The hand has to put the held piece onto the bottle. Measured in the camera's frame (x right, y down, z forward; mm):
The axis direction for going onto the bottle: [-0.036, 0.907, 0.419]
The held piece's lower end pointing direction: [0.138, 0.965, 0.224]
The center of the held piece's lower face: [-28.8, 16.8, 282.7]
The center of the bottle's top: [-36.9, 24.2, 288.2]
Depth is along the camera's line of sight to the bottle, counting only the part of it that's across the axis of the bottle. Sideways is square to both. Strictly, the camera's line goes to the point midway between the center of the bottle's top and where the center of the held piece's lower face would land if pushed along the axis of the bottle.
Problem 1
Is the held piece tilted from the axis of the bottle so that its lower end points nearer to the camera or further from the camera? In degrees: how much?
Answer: 13° nearer

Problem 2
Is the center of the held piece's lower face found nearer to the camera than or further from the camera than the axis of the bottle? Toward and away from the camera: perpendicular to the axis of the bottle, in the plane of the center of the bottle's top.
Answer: nearer

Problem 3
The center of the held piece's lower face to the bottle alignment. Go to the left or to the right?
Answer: left

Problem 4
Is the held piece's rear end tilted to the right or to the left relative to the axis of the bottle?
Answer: left
